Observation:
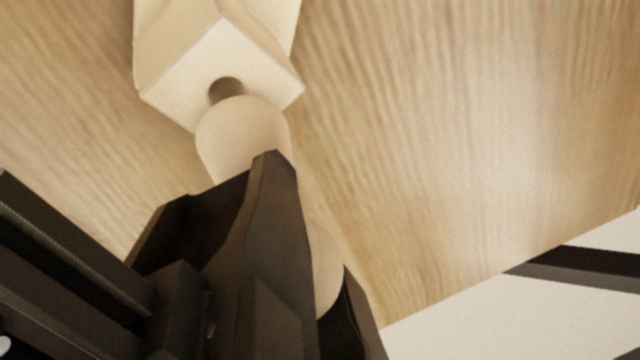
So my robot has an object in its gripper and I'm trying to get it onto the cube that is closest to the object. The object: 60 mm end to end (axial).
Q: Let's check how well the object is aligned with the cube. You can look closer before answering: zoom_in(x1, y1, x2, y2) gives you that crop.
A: zoom_in(40, 0, 380, 340)
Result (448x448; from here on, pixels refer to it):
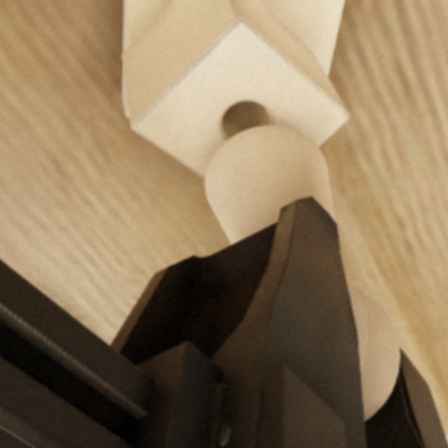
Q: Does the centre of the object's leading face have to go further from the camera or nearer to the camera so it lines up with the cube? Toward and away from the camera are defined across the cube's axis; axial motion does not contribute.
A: Nearer
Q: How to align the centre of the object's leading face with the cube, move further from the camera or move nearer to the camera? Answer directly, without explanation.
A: Nearer
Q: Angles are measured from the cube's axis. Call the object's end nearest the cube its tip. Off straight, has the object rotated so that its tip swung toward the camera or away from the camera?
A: Away from the camera
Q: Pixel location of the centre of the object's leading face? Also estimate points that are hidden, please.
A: (267, 180)
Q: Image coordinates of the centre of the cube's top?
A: (246, 123)
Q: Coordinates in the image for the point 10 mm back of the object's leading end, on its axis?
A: (276, 206)
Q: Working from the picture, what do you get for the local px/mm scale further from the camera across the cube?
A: 4.6
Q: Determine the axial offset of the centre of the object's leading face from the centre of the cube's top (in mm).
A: 3.5 mm
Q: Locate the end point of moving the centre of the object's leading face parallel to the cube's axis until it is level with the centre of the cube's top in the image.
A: (263, 170)
